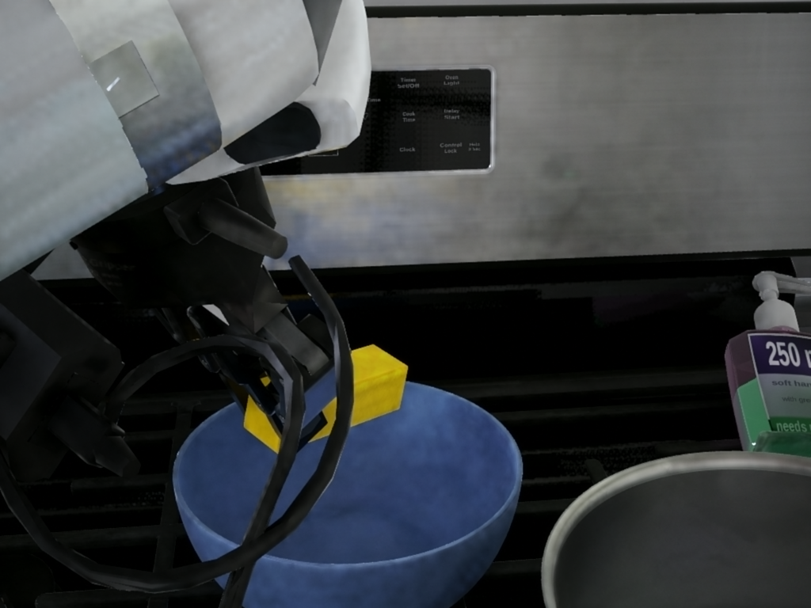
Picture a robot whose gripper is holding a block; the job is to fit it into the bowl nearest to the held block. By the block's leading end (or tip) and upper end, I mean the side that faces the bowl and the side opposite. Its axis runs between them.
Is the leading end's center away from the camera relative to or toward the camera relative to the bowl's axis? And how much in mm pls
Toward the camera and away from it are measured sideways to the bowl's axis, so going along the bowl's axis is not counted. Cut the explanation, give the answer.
Away, 9.1 mm
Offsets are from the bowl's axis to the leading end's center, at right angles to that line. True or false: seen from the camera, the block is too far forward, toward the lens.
False
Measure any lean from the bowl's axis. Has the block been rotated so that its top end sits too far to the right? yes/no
yes
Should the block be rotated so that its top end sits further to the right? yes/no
no
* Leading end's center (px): (324, 418)
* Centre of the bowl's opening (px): (349, 459)
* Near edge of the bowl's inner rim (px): (353, 568)
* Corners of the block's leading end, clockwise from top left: (242, 427), (365, 385), (400, 409), (277, 455)
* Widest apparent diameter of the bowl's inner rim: 340 px
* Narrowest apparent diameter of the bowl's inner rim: 188 px
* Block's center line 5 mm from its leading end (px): (326, 409)
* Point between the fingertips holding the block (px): (284, 420)
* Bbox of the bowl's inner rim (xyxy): [177, 379, 517, 567]
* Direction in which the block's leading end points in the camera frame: [-0.18, 0.89, 0.42]
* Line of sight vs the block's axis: 59°
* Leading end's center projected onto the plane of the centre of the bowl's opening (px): (325, 449)
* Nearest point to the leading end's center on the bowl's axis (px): (348, 427)
